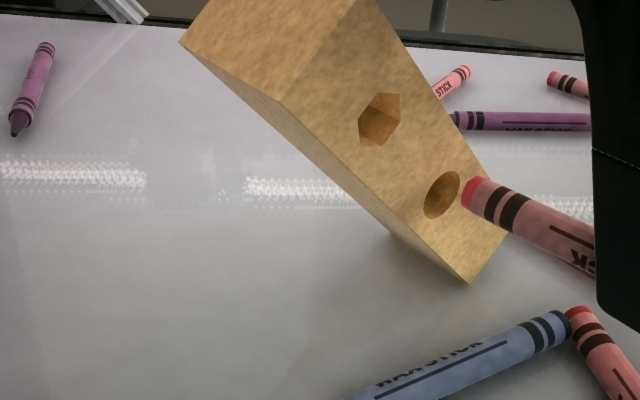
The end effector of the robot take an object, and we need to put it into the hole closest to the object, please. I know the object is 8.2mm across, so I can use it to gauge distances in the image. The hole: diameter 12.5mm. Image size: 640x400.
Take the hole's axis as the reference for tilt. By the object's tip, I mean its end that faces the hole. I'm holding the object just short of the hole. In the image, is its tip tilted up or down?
Down
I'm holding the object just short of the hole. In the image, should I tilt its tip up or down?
Up
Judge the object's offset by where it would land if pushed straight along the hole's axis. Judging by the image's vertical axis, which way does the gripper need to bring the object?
Down
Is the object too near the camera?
Yes
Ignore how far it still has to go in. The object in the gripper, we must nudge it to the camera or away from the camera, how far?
Away from the camera, 2.3 mm.
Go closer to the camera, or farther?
Farther.
